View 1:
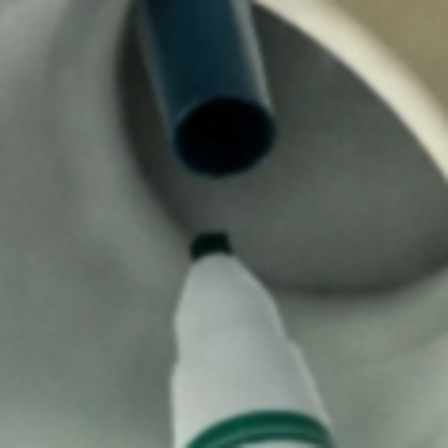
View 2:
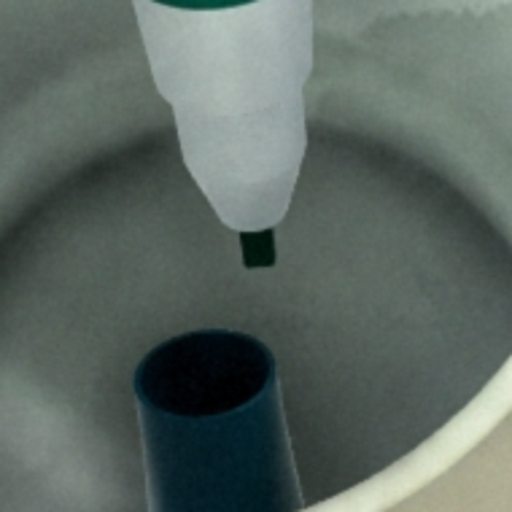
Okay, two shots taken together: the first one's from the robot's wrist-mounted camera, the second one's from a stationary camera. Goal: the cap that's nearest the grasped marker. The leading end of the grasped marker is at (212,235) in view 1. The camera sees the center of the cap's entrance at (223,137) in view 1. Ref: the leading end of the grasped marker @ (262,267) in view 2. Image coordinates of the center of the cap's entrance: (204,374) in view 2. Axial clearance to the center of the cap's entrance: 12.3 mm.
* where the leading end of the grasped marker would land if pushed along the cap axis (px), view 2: (275,363)
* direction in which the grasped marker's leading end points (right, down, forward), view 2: [0.07, 0.78, 0.62]
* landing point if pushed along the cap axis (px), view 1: (199,176)
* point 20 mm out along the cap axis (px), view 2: (180,217)
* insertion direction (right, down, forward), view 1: [-0.14, -0.72, 0.68]
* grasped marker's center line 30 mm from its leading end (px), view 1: (252,410)
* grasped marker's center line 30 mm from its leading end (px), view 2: (226,18)
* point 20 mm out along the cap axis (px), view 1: (248,234)
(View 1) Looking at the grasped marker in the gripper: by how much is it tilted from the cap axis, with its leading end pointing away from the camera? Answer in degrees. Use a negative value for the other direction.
-0.3
